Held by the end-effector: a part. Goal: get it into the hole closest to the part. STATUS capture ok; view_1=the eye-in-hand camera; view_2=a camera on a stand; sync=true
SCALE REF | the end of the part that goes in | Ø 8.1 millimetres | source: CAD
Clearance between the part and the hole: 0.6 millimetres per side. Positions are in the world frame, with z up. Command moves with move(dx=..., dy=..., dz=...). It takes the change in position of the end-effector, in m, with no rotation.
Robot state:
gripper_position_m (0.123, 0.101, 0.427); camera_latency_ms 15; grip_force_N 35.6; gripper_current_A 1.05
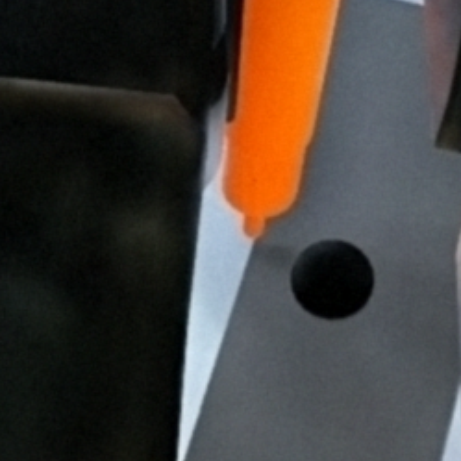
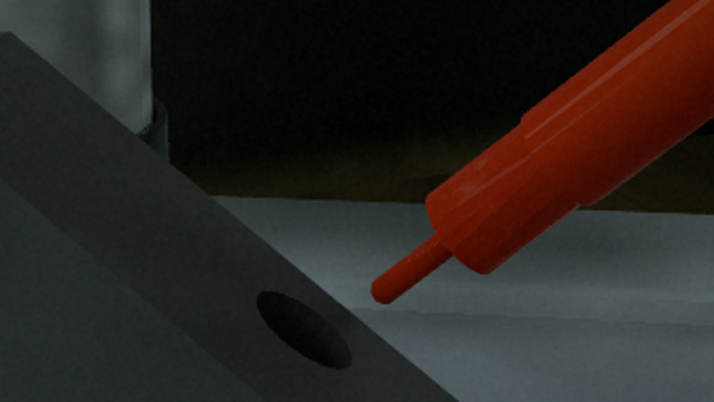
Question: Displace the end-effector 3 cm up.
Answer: move(dx=0.000, dy=0.000, dz=0.030)
